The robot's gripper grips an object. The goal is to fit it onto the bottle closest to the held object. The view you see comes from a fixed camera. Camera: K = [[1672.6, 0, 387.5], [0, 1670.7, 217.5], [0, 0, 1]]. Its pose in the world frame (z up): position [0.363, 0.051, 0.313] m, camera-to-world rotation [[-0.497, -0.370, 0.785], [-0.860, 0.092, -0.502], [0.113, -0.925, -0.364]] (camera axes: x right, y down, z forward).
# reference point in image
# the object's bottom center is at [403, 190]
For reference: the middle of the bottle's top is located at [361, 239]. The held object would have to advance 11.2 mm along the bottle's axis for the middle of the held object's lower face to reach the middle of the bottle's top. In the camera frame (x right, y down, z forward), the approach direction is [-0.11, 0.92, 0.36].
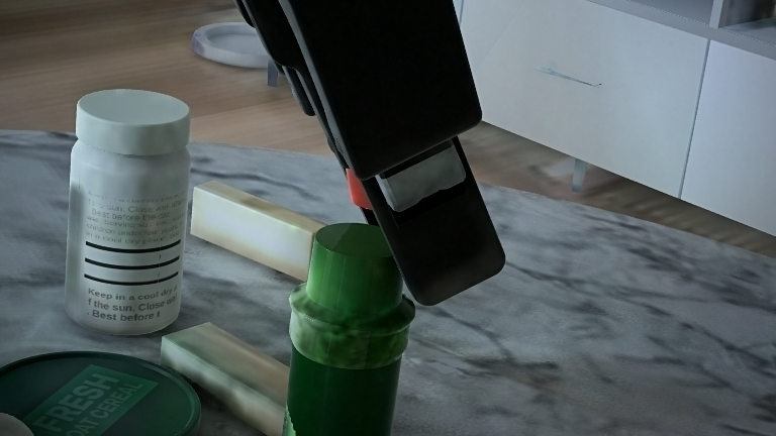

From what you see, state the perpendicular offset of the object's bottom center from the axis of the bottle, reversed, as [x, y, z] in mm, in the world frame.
[0.9, 8.8, 0.0]

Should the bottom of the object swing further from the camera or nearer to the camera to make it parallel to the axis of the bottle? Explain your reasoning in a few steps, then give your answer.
If it were straight, the object would be seen about 70° from end-on
It's seen about 68° from end-on
Its top leans 70 - 68 = 2° nearer to the camera, so its bottom points further from the camera
Answer: nearer

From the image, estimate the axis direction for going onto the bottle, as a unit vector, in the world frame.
[0.00, 0.00, -1.00]

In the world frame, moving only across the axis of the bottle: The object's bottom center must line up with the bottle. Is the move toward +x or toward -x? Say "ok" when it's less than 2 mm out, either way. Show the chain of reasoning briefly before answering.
Move to the right ≈ -7.9 mm, along [-0.54, -0.84, 0.00]
Move further from the camera ≈ -3.9 mm, along [0.84, -0.54, 0.00]
x: -7.9 × -0.54 + -3.9 × 0.84 = 1.0 mm
Answer: ok

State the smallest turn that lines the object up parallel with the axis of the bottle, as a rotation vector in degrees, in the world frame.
[14, -6, 0]

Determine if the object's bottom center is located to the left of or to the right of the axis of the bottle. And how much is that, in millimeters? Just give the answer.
7.9 mm right

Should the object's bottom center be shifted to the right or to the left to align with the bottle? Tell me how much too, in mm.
7.9 mm left

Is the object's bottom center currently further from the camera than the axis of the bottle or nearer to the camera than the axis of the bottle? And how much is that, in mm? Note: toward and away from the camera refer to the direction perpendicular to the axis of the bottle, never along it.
3.9 mm further

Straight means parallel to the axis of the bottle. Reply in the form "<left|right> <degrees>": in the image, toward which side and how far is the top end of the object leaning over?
left 15

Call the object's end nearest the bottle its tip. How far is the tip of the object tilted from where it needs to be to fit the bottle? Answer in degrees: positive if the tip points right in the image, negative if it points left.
+15°
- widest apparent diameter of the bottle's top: 93 px
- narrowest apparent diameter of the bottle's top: 35 px
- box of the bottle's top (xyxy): [314, 222, 406, 258]
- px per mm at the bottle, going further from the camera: 1.7
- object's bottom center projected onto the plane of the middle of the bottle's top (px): [397, 237]
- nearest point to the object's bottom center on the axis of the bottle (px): [366, 192]
